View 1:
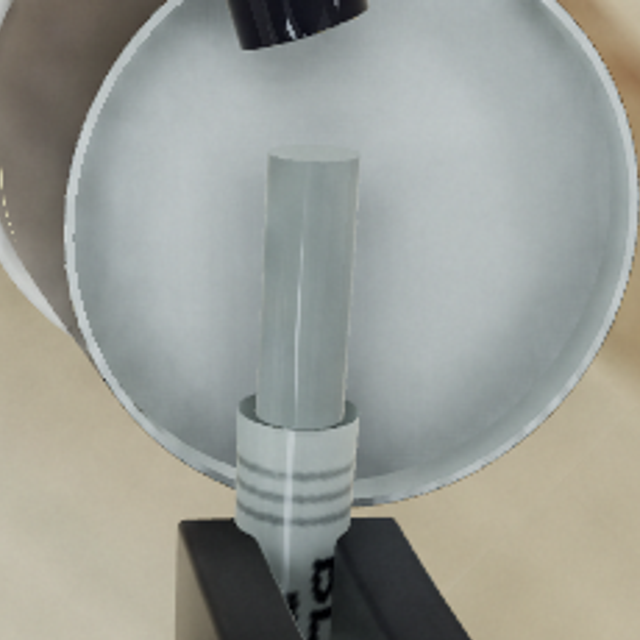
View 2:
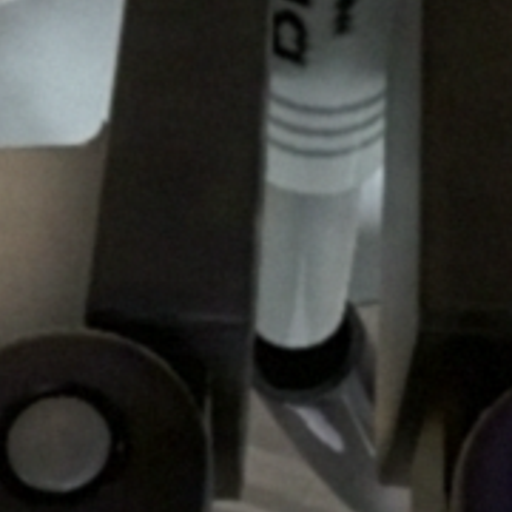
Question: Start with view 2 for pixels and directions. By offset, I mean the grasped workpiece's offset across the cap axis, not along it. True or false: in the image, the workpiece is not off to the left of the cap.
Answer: True

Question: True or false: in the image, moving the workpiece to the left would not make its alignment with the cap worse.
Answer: True

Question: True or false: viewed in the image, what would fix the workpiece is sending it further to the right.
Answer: False

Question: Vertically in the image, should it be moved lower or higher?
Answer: Higher

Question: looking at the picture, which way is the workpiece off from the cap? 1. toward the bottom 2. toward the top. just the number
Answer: 1

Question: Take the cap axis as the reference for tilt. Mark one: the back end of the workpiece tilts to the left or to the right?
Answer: right

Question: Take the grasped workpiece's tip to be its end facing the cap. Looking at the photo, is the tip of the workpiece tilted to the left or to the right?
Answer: To the left.

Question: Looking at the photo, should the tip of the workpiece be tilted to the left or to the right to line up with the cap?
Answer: To the right.

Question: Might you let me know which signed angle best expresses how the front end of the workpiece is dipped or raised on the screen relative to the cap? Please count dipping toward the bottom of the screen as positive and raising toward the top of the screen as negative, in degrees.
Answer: +3°
